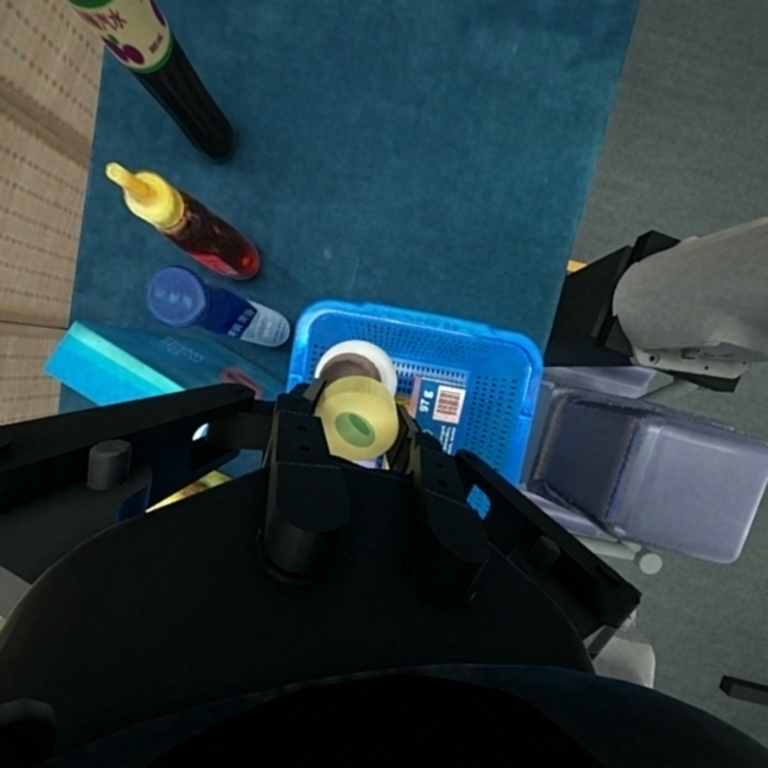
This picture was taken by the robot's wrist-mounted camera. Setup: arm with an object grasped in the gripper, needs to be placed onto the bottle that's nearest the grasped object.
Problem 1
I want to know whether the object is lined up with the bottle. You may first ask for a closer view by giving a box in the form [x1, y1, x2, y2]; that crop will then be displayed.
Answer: [290, 320, 450, 480]
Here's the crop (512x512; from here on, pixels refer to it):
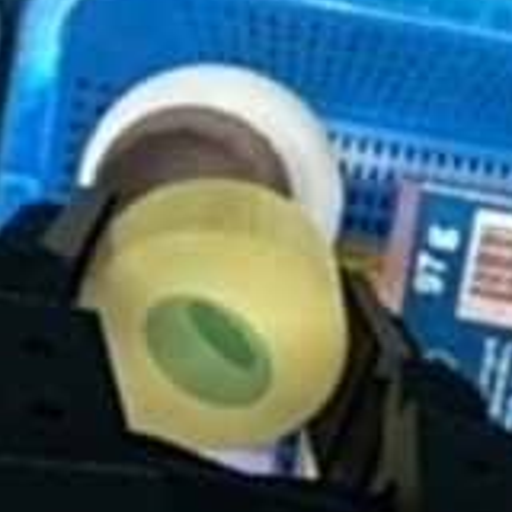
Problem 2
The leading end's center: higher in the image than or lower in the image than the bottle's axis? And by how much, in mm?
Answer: 10.7 mm lower
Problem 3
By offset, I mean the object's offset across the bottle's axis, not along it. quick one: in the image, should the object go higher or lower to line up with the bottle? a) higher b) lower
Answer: a
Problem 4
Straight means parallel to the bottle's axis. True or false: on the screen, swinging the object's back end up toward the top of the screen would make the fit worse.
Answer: False
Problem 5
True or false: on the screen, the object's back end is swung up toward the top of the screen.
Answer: False
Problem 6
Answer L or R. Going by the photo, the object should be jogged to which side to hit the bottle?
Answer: L
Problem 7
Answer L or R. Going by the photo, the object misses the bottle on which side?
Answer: R
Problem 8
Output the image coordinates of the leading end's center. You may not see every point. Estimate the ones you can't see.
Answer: (216, 285)
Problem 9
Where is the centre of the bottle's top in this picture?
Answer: (179, 213)
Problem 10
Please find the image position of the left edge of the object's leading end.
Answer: (94, 288)
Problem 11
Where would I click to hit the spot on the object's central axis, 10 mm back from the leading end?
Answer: (213, 320)
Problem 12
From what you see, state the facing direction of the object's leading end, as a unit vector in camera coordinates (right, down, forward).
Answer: [-0.04, -0.46, 0.89]
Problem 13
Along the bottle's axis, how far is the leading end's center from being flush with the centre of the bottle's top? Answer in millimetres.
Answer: Hard to tell when looking along the axis: about 6 to 22 mm. A look from the side would settle it.
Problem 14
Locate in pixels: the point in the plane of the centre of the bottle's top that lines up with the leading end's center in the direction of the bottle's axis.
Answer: (226, 270)
